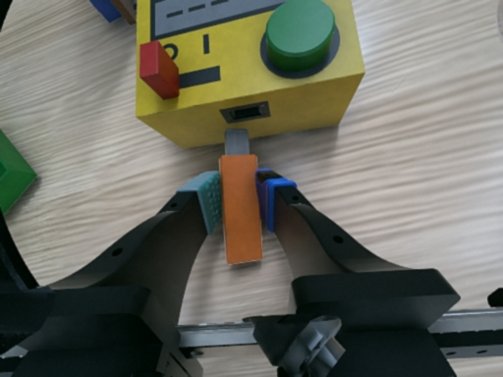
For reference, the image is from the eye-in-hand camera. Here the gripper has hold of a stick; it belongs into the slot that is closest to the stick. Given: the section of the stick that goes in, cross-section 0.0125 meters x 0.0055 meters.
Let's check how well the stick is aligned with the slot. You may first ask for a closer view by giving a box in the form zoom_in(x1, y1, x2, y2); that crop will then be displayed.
zoom_in(180, 80, 320, 220)
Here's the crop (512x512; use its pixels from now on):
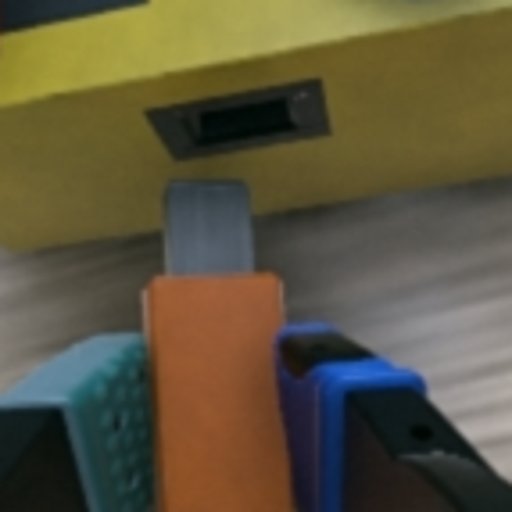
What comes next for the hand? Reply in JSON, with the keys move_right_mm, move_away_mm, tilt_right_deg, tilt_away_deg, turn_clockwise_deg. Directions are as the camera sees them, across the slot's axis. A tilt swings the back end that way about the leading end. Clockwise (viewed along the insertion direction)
{"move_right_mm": 6.0, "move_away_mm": -7.8, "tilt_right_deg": 1, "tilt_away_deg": -13, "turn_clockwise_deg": -23}
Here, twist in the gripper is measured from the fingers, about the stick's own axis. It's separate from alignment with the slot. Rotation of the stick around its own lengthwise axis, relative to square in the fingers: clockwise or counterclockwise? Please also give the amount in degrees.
clockwise, 14°
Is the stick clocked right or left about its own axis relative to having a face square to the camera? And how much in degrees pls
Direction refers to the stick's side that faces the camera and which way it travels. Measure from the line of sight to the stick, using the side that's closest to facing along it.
right, 10°
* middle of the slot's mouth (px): (241, 123)
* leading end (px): (204, 182)
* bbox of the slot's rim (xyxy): [183, 98, 297, 145]
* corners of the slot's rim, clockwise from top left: (183, 118), (289, 98), (297, 128), (197, 145)
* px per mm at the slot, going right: 7.2
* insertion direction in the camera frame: [-0.09, -0.98, 0.17]
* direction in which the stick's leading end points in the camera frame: [-0.06, -1.00, -0.05]
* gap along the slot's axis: 4.6 mm
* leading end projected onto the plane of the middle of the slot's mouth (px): (202, 154)
